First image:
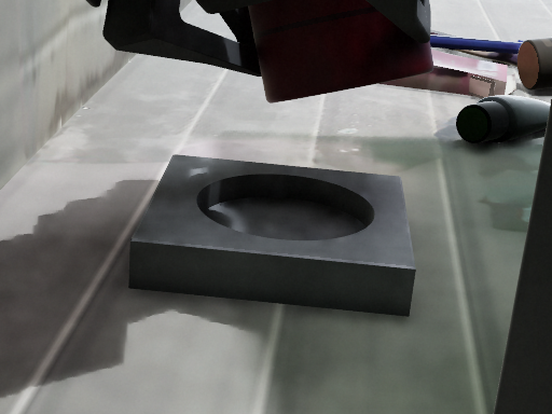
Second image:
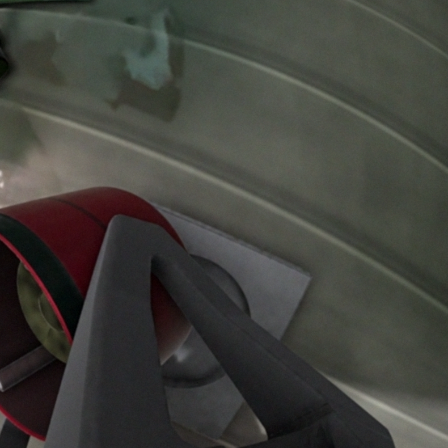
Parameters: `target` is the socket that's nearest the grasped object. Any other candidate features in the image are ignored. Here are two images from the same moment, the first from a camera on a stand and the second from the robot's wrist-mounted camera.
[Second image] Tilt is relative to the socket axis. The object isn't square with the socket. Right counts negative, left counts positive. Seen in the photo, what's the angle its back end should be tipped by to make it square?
-18.6°
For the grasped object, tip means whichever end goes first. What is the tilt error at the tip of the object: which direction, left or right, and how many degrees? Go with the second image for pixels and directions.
Right, 18.6°
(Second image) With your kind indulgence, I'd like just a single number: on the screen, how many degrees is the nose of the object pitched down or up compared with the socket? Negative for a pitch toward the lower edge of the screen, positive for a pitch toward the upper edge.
+10.2°
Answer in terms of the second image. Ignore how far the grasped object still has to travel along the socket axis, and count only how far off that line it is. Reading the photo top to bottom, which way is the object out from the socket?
Toward the top
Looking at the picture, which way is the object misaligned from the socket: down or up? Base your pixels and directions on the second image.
Up
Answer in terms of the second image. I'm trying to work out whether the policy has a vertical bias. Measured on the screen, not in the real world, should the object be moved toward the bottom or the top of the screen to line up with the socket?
Bottom
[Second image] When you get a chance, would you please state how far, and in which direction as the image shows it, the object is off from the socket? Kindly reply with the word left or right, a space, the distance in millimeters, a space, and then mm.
left 17.3 mm
